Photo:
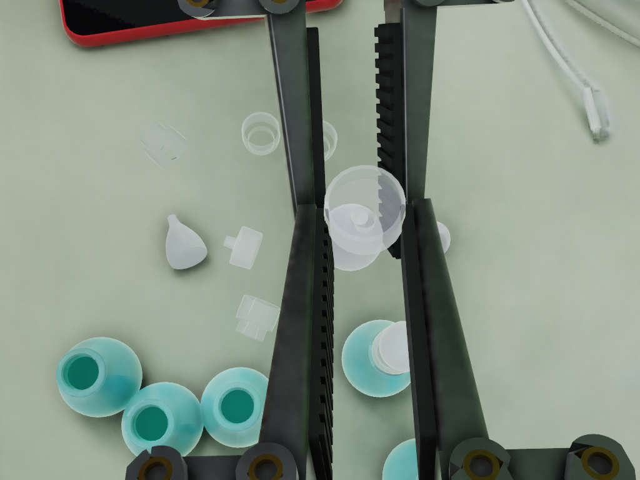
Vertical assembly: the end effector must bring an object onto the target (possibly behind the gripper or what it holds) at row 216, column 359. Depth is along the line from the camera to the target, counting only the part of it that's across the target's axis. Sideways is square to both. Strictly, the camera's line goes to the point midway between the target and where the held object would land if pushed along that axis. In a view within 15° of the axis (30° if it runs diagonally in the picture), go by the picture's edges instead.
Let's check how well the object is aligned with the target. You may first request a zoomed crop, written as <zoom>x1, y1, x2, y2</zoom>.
<zoom>310, 180, 410, 280</zoom>
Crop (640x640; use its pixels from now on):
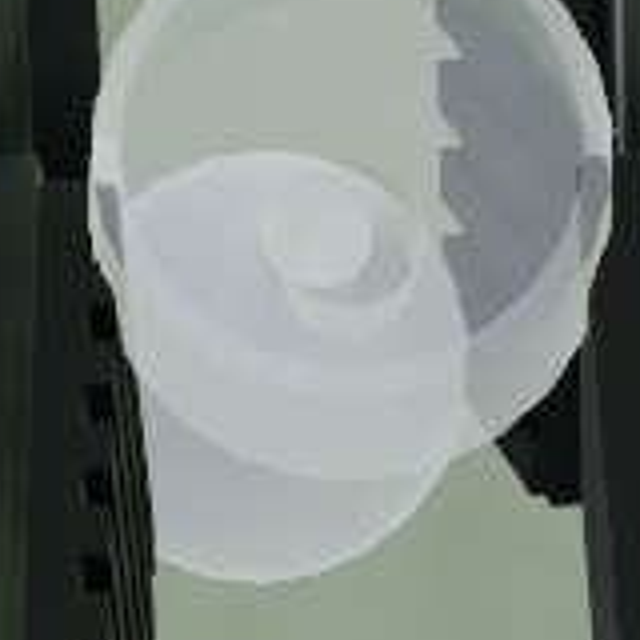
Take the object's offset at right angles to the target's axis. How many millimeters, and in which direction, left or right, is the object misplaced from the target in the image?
1.8 mm, right
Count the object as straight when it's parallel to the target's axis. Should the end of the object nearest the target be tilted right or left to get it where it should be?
left
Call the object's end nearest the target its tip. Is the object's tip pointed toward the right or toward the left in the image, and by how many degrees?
Toward the right, 7°
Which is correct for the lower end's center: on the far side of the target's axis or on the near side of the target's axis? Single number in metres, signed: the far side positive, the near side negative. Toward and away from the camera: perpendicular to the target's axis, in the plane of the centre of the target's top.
-0.0036
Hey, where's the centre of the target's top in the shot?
[318, 236]
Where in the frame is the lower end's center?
[348, 277]
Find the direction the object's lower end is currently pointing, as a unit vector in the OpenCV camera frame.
[0.05, 0.26, 0.96]
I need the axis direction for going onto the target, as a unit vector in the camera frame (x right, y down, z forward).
[-0.07, 0.24, 0.97]
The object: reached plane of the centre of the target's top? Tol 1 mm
no
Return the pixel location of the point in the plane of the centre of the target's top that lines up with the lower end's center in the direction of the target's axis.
[322, 328]
